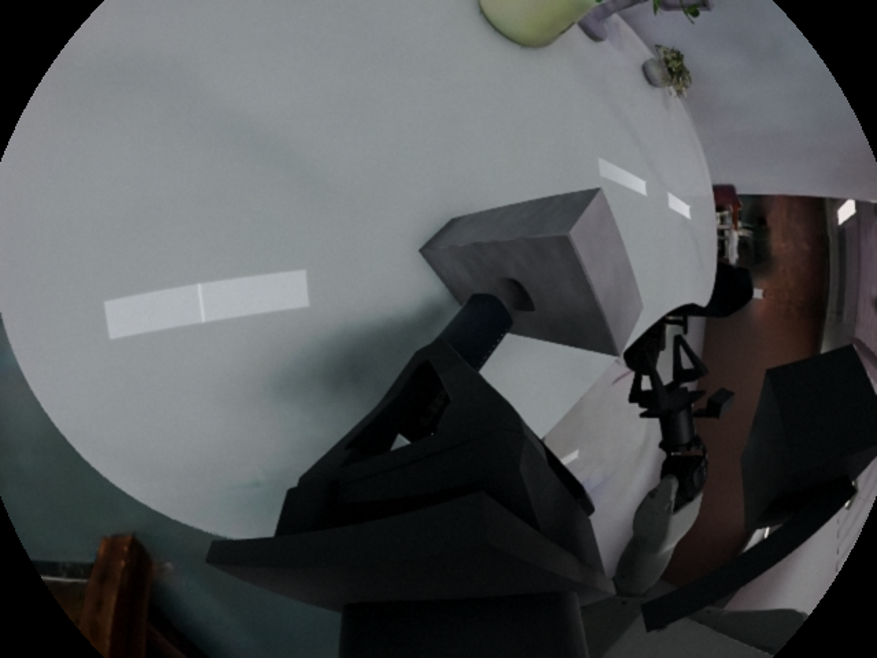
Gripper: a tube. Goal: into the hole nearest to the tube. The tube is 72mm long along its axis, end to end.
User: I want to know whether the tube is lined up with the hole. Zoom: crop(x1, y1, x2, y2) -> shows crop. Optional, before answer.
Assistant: crop(410, 230, 620, 440)
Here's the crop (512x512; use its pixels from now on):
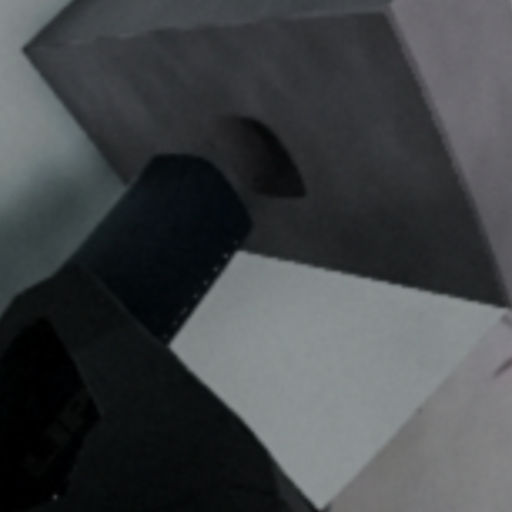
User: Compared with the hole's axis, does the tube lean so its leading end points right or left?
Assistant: left
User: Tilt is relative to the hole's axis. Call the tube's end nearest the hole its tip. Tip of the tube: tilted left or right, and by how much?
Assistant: Left by 2°
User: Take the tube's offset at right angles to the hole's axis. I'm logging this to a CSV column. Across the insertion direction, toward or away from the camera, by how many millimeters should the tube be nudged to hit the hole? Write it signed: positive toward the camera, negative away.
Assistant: 4
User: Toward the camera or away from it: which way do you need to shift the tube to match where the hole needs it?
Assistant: Toward
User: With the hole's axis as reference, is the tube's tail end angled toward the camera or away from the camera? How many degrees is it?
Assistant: toward, 4 deg
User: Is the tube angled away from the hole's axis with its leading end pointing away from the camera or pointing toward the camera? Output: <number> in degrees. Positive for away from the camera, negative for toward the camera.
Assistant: 4
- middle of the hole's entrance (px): (255, 157)
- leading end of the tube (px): (204, 193)
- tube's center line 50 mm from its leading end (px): (47, 394)
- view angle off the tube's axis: 61 deg
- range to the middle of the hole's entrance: 15.6 cm
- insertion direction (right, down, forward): [0.63, -0.72, 0.28]
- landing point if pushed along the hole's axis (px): (235, 154)
